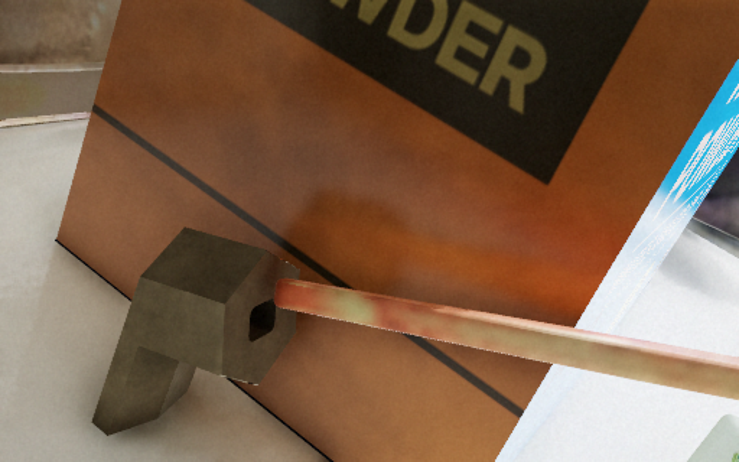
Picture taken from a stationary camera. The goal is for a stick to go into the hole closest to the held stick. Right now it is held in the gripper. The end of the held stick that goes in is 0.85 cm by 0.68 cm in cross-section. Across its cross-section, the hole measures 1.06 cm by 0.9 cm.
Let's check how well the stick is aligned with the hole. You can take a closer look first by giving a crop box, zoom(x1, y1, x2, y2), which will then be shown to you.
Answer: zoom(230, 220, 410, 400)
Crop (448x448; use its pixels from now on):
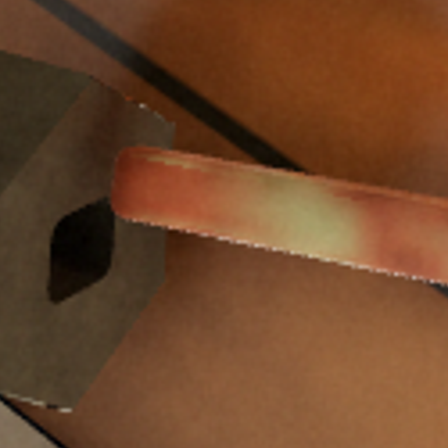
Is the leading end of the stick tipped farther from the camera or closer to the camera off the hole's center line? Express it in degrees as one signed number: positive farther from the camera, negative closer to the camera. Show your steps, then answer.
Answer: If it were straight, the stick would be seen about 59° from end-on
It's seen about 66° from end-on
Its back end leans 66 - 59 = 7° farther from the camera, so its leading end points closer to the camera
=> -7
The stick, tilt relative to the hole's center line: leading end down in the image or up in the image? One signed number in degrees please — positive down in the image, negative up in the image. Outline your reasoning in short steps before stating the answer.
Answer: Leading end at (118, 178)
20 mm back along its center line: (312, 215)
If it were straight, that would be at (297, 233)
The difference has a component of 22.4 px up in the image
At about 10.89 px/mm, that's 22.4 / 10.89 = 2.1 mm
Its back end leans asin(2.1 / 20) = 6° that way, so its leading end points down in the image
=> 6
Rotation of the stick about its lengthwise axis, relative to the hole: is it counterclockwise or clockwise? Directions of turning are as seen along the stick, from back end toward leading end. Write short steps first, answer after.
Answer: Across its leading end, its midline runs from (113, 213) to (123, 143)
Matched to the hole, that would run from (117, 212) to (119, 145)
So it's rolled about 15° clockwise
=> Clockwise
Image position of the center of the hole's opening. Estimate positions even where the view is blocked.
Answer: (82, 249)
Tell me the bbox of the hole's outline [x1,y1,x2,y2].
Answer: [46, 190, 116, 309]
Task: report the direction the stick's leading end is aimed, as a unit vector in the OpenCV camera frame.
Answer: [-0.94, -0.15, 0.32]
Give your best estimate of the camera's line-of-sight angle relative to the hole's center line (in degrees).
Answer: 59 degrees
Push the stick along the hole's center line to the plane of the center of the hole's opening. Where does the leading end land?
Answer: (98, 172)
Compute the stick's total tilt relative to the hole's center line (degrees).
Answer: 9 degrees
